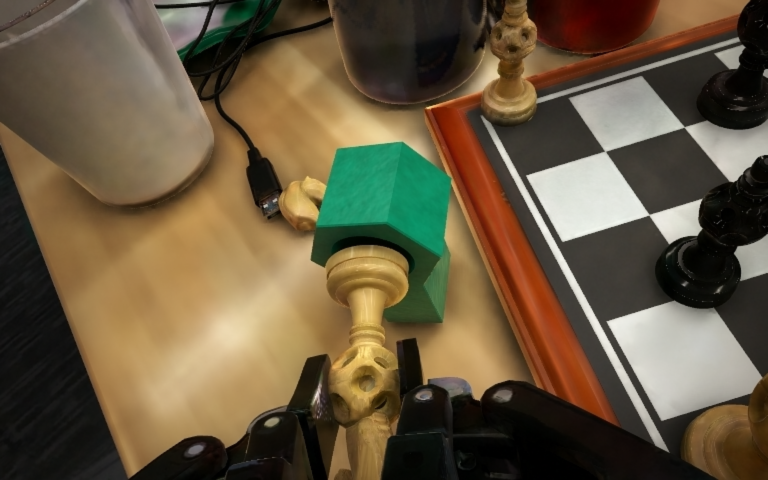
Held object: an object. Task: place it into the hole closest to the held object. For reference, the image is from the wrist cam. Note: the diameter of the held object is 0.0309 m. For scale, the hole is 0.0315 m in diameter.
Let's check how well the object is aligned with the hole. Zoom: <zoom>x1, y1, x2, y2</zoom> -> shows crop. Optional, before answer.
<zoom>250, 130, 600, 480</zoom>
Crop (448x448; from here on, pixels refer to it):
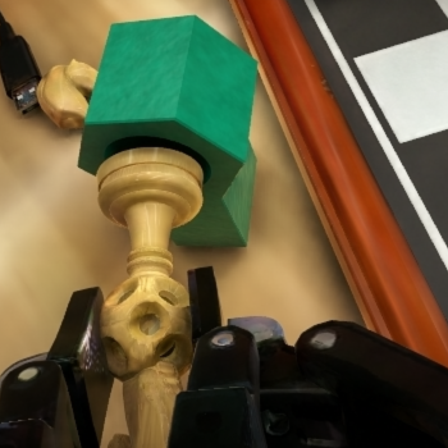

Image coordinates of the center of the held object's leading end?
[149, 177]

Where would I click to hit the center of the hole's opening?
[157, 165]

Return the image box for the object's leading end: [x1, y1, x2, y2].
[96, 147, 202, 205]

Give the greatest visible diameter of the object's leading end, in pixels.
107 px

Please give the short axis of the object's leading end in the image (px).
58 px

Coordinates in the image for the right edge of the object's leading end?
[202, 180]

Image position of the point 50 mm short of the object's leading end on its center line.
[152, 349]

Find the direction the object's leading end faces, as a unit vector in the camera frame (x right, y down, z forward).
[-0.03, -0.81, 0.58]

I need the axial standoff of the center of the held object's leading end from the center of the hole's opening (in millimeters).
3.3 mm

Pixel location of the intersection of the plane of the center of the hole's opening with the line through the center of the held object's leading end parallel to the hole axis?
[151, 168]

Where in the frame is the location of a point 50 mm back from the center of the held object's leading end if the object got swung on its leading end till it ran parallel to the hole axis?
[114, 351]

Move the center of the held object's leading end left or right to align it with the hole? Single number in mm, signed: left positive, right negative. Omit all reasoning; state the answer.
-1.4

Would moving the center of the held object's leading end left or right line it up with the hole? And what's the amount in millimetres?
right, 1.4 mm

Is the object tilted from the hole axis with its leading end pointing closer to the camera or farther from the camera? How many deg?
farther, 6°

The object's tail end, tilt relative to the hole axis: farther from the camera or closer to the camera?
closer

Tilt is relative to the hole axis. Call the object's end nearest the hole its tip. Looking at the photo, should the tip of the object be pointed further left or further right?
It should be pointed further right.

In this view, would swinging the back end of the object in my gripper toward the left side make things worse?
No

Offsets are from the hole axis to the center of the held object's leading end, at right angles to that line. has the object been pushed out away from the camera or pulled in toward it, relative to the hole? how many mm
pushed out away from the camera, 2.1 mm
